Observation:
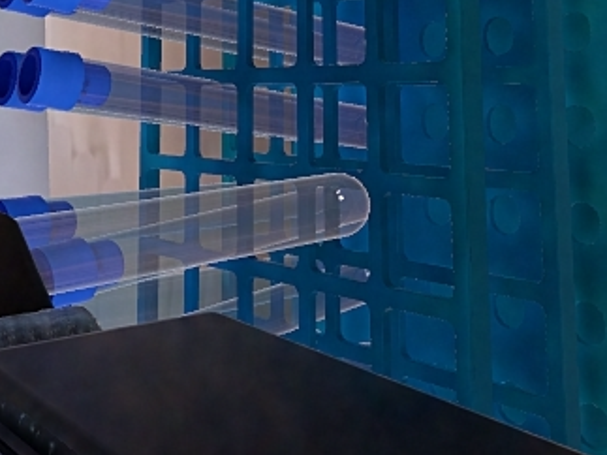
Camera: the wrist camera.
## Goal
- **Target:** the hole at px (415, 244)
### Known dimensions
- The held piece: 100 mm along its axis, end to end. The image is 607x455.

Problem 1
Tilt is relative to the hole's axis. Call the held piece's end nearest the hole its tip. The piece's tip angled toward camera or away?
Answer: toward

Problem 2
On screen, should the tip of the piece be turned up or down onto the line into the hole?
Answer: down

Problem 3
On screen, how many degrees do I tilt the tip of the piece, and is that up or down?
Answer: 2°, down

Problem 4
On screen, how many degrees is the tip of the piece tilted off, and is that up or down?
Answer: 2°, up

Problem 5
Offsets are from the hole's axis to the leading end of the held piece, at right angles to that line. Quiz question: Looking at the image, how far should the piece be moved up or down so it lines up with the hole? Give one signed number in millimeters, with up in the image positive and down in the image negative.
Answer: -9.4 mm

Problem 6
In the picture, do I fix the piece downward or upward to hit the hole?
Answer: Fix it downward in the picture.

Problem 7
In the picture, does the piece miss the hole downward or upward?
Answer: It misses upward in the picture.
